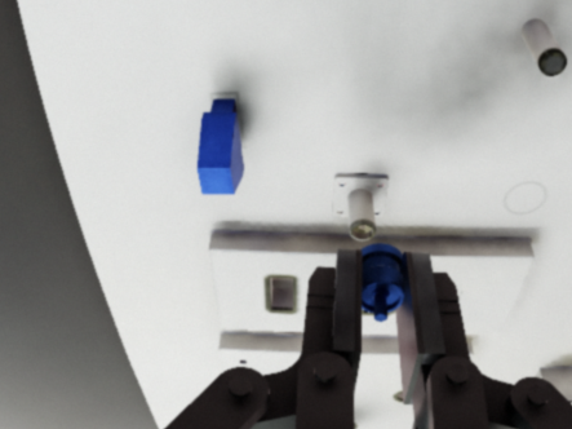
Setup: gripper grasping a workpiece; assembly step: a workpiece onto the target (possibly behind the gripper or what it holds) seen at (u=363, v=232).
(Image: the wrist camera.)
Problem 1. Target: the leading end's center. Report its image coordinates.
(379, 259)
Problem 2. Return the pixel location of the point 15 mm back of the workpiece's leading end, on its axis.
(380, 298)
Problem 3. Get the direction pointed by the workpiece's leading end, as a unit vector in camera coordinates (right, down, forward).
[0.05, -0.59, 0.81]
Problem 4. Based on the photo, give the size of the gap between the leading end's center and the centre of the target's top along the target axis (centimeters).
1.4
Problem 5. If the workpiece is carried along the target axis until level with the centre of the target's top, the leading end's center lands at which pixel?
(376, 224)
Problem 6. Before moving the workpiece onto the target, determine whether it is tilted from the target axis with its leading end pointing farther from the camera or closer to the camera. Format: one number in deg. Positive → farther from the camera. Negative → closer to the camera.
5.8
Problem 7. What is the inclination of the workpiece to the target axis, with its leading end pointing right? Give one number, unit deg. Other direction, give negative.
1.6
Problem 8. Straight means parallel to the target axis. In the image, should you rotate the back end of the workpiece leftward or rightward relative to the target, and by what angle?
Rightward, 1.6°
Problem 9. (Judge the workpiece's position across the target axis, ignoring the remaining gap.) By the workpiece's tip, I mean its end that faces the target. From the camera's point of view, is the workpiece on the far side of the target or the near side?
The near side
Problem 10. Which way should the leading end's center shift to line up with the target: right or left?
Left
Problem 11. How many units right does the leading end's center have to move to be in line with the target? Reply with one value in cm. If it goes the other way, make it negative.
-0.4
